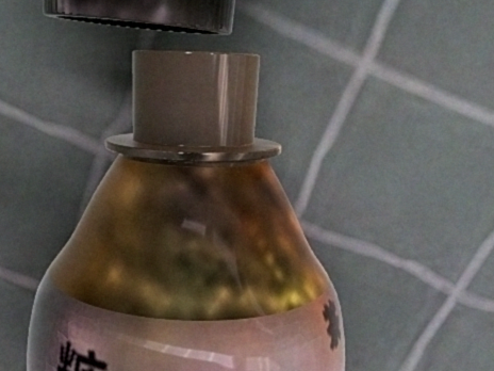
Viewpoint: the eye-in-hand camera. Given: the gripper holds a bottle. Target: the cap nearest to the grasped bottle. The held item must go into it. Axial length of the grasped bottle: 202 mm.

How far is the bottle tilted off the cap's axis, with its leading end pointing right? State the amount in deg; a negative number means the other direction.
-3
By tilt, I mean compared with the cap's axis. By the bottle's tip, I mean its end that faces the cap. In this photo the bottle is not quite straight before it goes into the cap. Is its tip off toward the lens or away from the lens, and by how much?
Away from the lens, 2°
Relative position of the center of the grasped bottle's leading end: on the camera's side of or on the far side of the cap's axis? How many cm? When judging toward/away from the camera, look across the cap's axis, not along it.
Unclear from this view: somewhere between 1.1 cm to the camera's side and 0.3 cm to the far side. I'd look again from closer, or from another side.
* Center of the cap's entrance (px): [138, 25]
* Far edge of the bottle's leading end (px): [193, 54]
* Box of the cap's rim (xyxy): [55, 16, 218, 33]
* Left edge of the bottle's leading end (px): [132, 50]
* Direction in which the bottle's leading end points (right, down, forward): [0.03, -0.92, -0.39]
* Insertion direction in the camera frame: [0.09, -0.91, -0.42]
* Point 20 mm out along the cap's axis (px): [133, 146]
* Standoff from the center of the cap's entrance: 0.3 cm
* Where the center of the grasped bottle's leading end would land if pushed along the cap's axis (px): [198, 30]
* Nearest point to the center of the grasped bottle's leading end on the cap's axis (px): [137, 47]
